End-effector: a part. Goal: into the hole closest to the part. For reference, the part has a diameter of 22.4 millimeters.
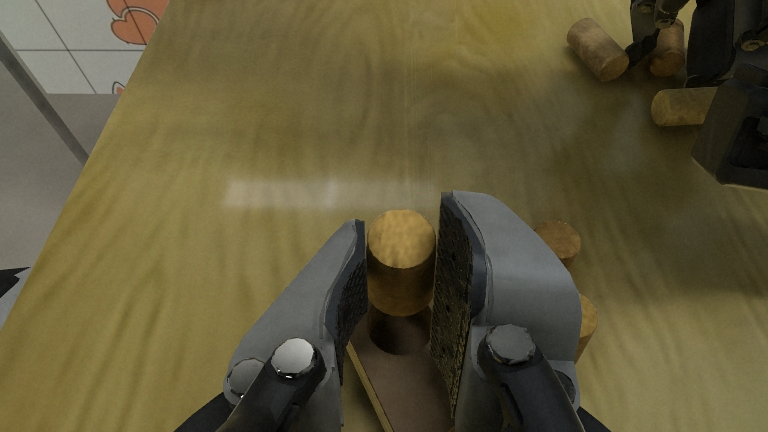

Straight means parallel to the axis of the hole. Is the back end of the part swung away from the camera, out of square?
No
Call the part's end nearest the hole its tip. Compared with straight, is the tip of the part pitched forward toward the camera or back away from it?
The tip is pitched back away from the camera.
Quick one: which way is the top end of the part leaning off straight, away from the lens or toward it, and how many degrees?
Toward the lens, 6°
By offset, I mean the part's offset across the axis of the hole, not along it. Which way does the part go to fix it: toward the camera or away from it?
Toward the camera, 3.7 mm.
